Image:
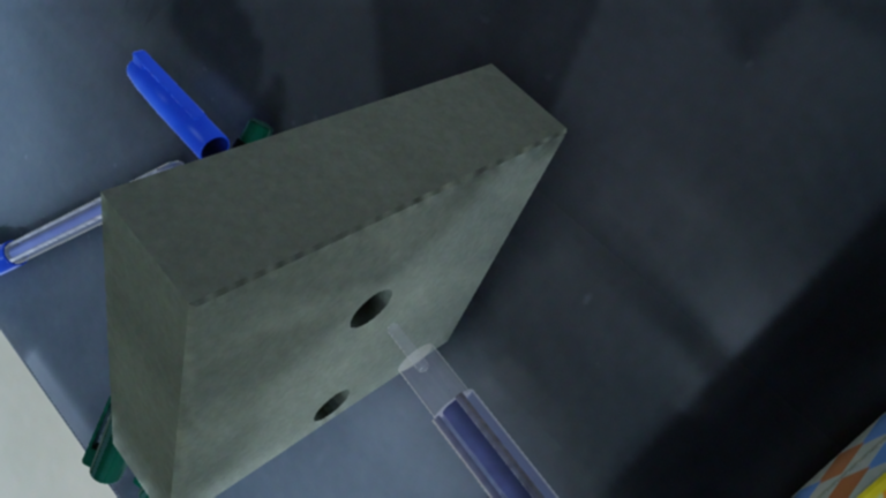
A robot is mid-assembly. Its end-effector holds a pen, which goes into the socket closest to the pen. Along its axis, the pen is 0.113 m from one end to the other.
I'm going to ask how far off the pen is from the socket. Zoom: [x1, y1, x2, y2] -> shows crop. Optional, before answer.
[270, 220, 540, 490]
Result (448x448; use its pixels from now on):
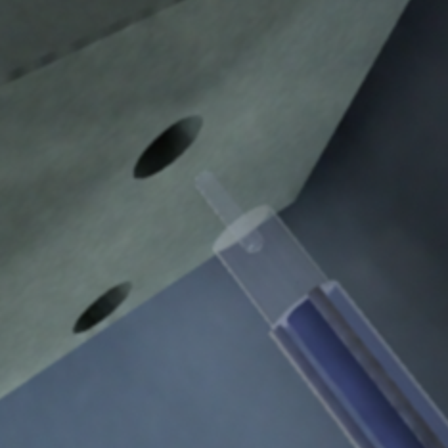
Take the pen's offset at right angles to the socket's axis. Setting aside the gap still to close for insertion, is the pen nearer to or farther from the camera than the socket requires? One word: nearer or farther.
nearer
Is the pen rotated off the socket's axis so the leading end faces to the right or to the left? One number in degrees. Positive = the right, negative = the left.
4
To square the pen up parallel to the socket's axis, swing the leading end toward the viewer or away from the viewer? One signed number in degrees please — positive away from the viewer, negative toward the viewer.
-1
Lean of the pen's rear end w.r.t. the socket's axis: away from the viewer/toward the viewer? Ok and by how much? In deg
1° toward
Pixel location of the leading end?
[199, 173]
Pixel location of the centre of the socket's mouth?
[168, 147]
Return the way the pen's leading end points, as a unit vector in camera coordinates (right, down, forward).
[-0.61, -0.71, 0.35]
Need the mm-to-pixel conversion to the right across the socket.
8.7
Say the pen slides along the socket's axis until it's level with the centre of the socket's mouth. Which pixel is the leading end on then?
[160, 129]
